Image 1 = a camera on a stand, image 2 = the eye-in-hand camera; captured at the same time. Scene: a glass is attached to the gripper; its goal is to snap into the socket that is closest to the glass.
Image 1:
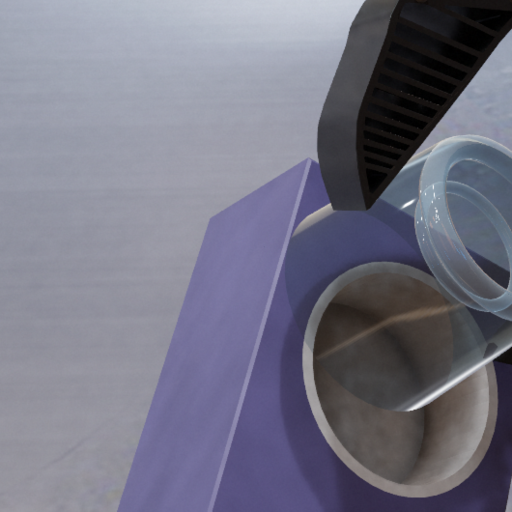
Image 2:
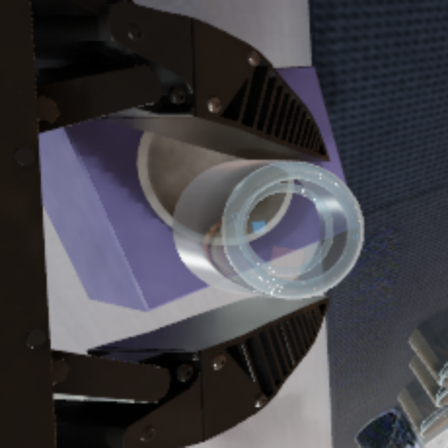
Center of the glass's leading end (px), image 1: (371, 306)
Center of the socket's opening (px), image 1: (403, 376)
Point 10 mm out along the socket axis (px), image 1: (429, 366)
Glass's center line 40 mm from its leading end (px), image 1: (495, 228)
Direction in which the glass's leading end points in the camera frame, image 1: [-0.66, 0.47, 0.59]
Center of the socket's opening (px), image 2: (226, 172)
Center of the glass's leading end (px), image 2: (253, 227)
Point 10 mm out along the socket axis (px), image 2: (240, 171)
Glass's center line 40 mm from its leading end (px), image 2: (298, 230)
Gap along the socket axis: 14 mm
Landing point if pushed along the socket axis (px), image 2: (232, 227)
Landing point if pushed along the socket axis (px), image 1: (337, 322)

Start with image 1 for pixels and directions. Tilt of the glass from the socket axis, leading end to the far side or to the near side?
Near side

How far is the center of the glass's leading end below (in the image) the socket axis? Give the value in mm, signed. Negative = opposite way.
-18

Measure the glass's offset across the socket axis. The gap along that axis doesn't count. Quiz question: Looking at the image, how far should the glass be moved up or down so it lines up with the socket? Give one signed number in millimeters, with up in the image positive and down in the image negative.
-18 mm

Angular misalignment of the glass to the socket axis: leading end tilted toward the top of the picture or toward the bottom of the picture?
Down

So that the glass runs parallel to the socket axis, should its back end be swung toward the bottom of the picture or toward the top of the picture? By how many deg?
Down, 5.9 deg

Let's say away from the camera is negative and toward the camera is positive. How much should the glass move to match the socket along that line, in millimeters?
-12 mm

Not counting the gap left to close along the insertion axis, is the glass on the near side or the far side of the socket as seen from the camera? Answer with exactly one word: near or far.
near
